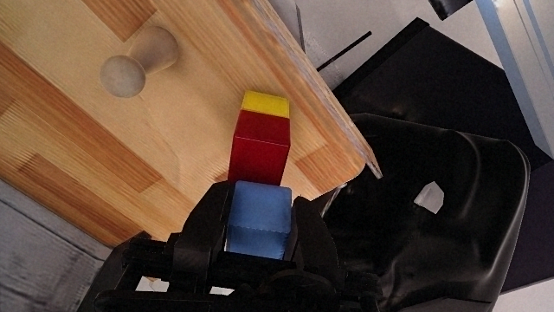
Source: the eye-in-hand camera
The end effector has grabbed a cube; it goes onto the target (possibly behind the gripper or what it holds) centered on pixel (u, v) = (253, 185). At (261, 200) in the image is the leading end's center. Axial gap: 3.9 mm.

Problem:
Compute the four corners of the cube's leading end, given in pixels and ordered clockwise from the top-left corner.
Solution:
(236, 179), (291, 187), (282, 219), (233, 212)

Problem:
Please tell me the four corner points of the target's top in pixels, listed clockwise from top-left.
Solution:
(233, 134), (291, 144), (269, 226), (221, 218)

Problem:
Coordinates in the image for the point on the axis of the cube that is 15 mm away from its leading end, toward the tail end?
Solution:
(258, 222)

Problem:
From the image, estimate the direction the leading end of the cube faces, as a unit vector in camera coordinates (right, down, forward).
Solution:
[0.05, -0.67, 0.74]

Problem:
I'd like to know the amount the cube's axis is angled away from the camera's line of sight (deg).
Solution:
50

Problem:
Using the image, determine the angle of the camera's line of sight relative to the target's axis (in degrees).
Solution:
40

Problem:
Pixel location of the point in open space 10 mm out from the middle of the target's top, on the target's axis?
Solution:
(251, 197)

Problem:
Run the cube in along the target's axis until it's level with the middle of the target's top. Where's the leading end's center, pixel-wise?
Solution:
(261, 196)

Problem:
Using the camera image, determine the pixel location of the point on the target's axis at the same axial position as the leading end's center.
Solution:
(252, 189)

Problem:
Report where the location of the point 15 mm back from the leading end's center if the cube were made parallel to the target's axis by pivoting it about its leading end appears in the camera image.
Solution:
(259, 220)

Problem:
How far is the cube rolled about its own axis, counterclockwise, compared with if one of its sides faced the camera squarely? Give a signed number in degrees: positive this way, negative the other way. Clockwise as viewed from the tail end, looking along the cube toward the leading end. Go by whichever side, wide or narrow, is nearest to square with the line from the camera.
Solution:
-2

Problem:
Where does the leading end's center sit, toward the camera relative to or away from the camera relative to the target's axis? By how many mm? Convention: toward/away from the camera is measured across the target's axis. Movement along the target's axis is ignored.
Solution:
7.6 mm away

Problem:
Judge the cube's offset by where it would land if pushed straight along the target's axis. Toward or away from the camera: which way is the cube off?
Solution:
Away from the camera

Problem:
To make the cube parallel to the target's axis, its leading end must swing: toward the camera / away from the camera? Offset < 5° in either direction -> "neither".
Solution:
Away

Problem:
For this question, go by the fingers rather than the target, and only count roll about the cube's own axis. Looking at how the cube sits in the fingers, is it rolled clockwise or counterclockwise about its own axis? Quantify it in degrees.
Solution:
2° counterclockwise
